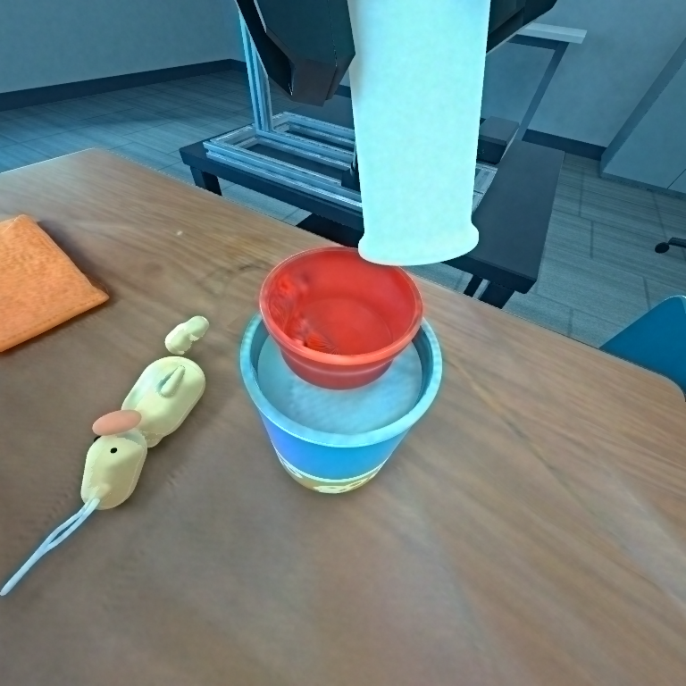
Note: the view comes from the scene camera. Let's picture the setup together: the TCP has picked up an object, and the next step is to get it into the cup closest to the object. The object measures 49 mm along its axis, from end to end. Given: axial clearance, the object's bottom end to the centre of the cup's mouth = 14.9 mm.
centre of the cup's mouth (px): (342, 293)
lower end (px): (415, 245)
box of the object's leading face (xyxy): [359, 230, 477, 266]
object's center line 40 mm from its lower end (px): (413, 18)
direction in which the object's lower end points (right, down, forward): [0.15, 0.82, 0.56]
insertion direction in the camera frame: [-0.07, 0.60, 0.80]
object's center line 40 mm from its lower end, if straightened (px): (492, 1)
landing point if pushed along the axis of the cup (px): (401, 289)

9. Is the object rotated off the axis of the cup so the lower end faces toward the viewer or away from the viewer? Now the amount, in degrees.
toward, 16°

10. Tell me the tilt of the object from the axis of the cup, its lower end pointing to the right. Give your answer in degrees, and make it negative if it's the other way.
16

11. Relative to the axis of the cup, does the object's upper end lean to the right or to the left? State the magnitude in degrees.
left, 16°

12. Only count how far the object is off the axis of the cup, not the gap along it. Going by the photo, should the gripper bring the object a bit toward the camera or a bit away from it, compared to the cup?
A bit toward the camera, 6.5 mm.
